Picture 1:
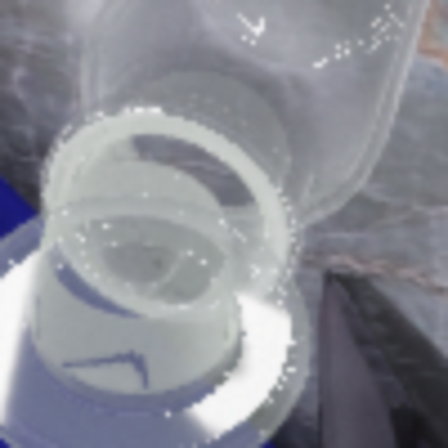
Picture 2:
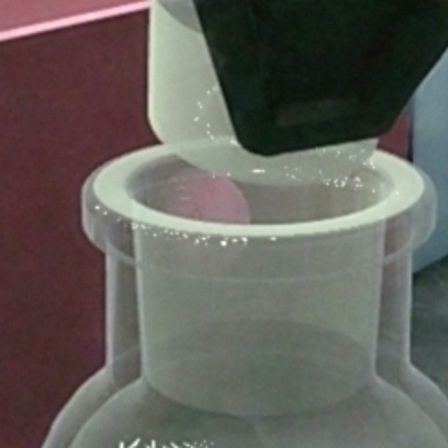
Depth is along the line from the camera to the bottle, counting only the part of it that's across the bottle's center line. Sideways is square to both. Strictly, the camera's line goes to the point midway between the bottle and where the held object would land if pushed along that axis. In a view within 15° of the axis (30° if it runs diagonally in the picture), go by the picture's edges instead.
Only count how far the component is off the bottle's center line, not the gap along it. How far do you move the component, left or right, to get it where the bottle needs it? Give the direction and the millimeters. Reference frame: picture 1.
2.0 mm right
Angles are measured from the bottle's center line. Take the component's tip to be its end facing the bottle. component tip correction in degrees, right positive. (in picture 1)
14
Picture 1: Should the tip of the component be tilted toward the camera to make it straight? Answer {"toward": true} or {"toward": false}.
{"toward": true}
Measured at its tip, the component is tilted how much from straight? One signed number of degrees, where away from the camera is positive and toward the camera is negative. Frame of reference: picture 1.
+12°
